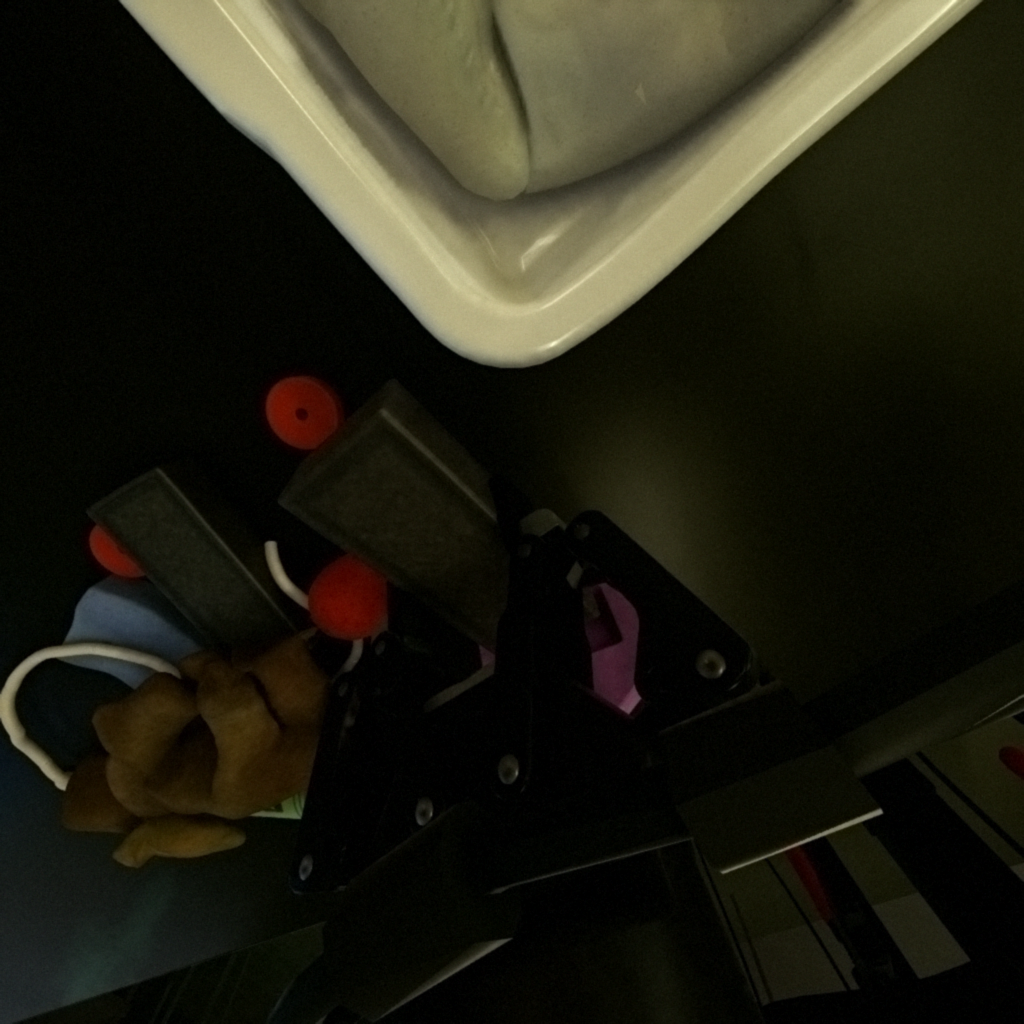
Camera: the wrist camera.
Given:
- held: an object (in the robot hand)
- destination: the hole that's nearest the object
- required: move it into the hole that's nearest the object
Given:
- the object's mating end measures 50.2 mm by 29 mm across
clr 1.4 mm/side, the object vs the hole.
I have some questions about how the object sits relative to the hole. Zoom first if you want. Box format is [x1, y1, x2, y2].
[270, 380, 690, 800]
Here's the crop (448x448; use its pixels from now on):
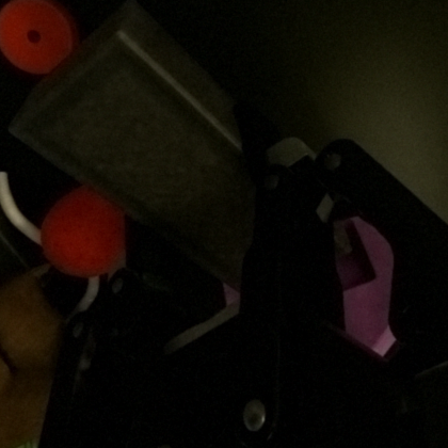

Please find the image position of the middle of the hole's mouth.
[309, 267]

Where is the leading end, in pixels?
[299, 255]

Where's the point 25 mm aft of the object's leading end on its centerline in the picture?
[265, 226]

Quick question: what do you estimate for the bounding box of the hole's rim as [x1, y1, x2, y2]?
[250, 217, 377, 321]

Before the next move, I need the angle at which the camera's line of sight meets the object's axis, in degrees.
47

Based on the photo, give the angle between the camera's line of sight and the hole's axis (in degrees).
27

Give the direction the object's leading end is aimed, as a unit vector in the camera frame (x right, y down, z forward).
[0.62, 0.61, 0.49]

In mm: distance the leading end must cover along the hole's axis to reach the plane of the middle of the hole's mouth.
9.4 mm

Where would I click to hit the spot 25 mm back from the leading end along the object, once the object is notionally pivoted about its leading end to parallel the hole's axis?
[281, 230]

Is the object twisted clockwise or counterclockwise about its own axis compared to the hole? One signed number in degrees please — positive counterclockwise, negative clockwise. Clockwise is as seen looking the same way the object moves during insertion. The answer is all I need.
1

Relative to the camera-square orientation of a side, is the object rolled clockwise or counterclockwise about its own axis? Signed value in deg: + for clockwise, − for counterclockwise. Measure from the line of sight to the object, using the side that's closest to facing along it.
28

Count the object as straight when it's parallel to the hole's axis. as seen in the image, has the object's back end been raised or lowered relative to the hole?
it's been raised.

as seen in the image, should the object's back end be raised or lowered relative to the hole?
it should be lowered.

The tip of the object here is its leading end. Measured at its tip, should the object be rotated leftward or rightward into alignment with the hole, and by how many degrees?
Leftward, 18°

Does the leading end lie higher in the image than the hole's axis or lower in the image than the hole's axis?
Higher

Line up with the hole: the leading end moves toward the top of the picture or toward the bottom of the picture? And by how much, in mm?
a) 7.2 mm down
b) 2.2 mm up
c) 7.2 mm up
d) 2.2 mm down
d
